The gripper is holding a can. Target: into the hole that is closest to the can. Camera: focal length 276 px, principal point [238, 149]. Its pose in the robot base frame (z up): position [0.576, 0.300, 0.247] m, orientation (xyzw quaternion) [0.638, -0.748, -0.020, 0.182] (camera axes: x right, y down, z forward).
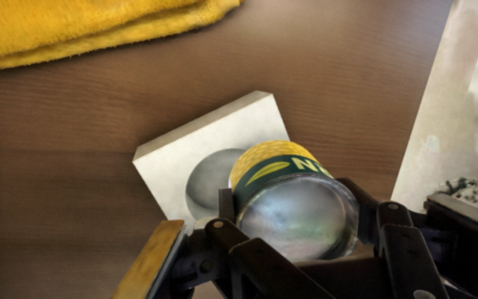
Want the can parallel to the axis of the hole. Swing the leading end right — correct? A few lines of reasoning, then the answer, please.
Leading end at [274, 183]
50 mm back along its center line: [294, 227]
If it were straight, that would be at [309, 219]
The difference has a component of 13.9 px left
At about 1.79 px/mm, that's 13.9 / 1.79 = 7.8 mm
Its rear end leans asin(7.8 / 50) = 9° that way, so its leading end points right
Final answer: no

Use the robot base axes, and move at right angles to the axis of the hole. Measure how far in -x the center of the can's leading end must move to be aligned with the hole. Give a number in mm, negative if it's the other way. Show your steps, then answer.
Move right ≈ -27.8 mm, along [-0.12, -0.99, 0.00]
Move down in the image ≈ 8.5 mm, along [-0.99, 0.12, 0.00]
x: -27.8 × -0.12 + 8.5 × -0.99 = -5.1 mm
Final answer: +5.1

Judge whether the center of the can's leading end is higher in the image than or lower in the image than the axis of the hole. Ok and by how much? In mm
higher, 8.5 mm

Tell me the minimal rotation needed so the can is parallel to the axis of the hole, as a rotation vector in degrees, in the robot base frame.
[9, 3, 0]

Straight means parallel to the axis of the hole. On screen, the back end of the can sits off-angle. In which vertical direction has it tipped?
Down

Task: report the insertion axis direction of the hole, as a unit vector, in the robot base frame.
[0.00, 0.00, -1.00]

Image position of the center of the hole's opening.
[230, 191]

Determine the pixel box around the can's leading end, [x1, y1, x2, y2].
[228, 139, 318, 222]

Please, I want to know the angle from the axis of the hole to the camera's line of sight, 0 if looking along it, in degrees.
27 degrees

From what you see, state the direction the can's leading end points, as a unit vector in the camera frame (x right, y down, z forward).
[-0.09, -0.34, 0.94]

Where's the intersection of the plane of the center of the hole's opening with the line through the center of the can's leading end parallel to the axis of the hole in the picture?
[268, 177]

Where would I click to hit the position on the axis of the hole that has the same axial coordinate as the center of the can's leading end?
[235, 199]
